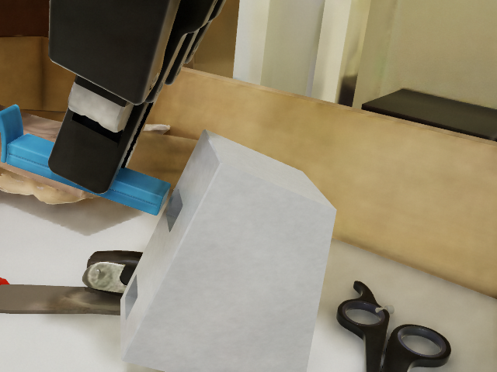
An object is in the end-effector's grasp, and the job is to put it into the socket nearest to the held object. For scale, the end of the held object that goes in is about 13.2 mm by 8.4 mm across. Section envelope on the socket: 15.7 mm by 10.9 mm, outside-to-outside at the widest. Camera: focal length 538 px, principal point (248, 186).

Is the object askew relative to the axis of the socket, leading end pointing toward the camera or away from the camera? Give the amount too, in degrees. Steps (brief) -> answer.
If it were straight, the object would be seen about 77° from end-on
It's seen about 95° from end-on
Its tail end leans 95 - 77 = 18° away from the camera, so its leading end points toward the camera
Final answer: 18 degrees toward

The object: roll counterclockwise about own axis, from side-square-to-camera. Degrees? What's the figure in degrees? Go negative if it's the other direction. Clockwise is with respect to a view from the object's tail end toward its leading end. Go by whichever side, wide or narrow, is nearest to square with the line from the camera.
-27

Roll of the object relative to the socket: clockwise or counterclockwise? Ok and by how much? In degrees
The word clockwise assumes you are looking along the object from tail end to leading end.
7 degrees clockwise

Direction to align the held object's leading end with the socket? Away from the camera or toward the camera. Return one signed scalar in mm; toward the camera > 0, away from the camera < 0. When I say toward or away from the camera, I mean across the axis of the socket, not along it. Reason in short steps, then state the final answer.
Leading end at (164, 199), socket at (174, 209)
Gap along the axis ≈ 2.9 mm
Pushed straight in, it lands at (171, 202)
Its miss has a component of 4.7 px away from the camera
Scale that way ≈ 0.7 px/mm
Offset = 4.7 / 0.7 = 6.7 mm
Final answer: +6.7

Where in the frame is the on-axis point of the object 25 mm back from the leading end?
(97, 175)

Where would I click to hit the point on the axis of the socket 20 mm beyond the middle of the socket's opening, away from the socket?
(118, 189)

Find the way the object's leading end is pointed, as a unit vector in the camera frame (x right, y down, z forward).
[0.94, 0.34, 0.05]
